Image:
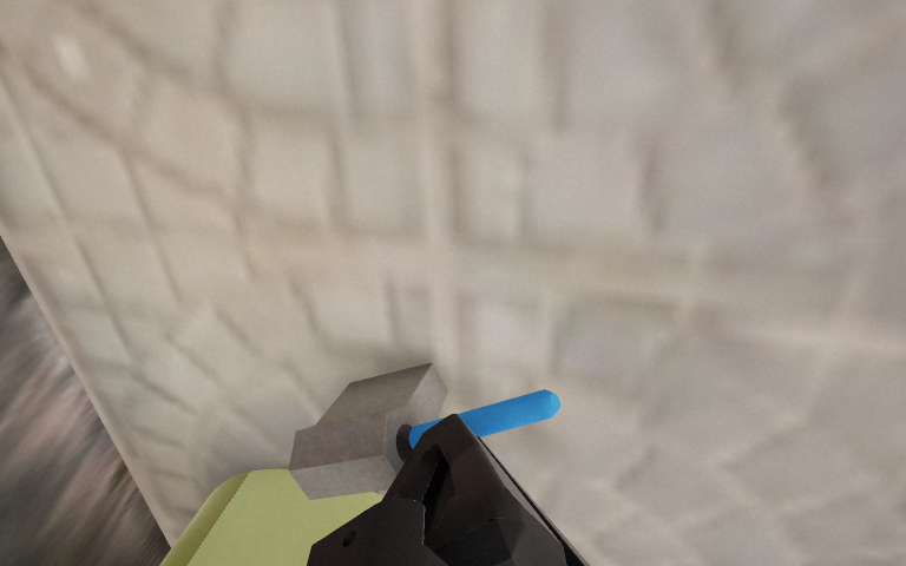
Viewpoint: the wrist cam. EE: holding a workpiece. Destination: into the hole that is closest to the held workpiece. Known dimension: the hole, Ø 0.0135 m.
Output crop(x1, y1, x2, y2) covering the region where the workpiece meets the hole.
crop(390, 350, 550, 510)
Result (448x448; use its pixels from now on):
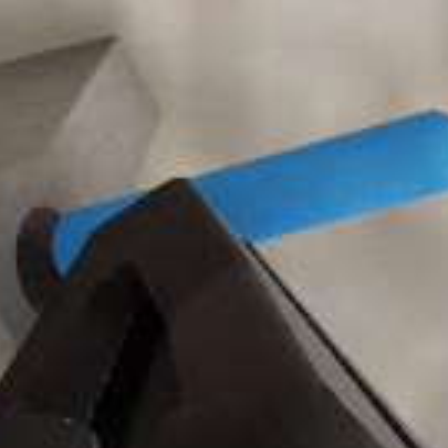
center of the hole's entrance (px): [48, 262]
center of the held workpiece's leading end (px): [75, 250]
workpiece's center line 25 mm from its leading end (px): [231, 207]
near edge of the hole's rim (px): [16, 267]
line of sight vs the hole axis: 56°
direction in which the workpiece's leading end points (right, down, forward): [-0.75, 0.35, 0.56]
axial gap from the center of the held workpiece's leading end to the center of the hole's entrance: 2 mm
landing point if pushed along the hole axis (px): [62, 253]

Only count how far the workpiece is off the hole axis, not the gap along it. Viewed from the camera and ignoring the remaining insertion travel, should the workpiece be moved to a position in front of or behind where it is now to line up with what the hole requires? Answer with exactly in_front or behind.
in_front

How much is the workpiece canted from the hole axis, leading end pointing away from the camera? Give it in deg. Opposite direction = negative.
9

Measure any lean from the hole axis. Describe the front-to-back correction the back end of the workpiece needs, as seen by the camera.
Leaning away from the camera

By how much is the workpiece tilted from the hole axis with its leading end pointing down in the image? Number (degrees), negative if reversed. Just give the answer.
4

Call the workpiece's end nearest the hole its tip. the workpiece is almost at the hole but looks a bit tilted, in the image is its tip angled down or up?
its tip is angled down.
